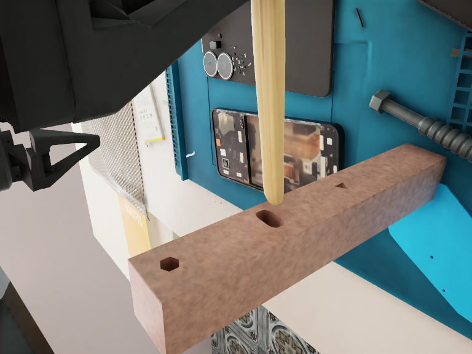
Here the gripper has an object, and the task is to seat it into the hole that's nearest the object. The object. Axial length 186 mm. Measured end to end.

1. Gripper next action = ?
Tilt the object's rear end 6° right and 5° away from the camera, pivoting on its leading end. Shift the object 3.2 mm toward the camera. Then guide it straight in.
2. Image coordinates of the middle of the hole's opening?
(269, 218)
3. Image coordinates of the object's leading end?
(273, 203)
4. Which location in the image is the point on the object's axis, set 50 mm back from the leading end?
(270, 90)
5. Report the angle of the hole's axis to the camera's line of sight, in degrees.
55°
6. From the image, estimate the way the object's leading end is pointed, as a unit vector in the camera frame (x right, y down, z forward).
[0.08, 0.83, 0.55]
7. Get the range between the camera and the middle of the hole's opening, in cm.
16.2 cm
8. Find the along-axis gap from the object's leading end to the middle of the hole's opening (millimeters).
5.8 mm
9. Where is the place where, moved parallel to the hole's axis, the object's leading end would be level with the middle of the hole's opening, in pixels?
(272, 214)
